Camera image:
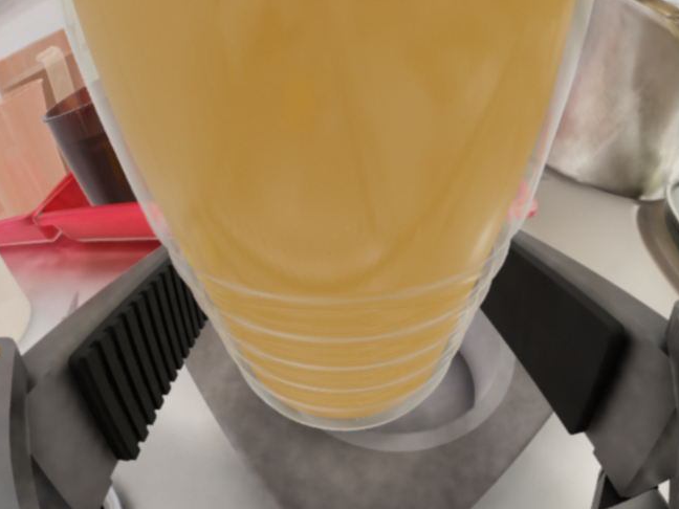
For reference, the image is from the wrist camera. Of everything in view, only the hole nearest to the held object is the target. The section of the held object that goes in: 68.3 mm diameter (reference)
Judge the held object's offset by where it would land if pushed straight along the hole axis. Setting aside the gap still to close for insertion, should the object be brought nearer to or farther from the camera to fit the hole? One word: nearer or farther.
farther

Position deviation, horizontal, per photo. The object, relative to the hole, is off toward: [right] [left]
Left

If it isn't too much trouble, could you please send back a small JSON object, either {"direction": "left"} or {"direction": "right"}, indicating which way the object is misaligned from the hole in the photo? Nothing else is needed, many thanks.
{"direction": "left"}

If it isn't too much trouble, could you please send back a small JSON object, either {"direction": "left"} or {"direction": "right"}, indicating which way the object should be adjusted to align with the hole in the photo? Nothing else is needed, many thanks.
{"direction": "right"}
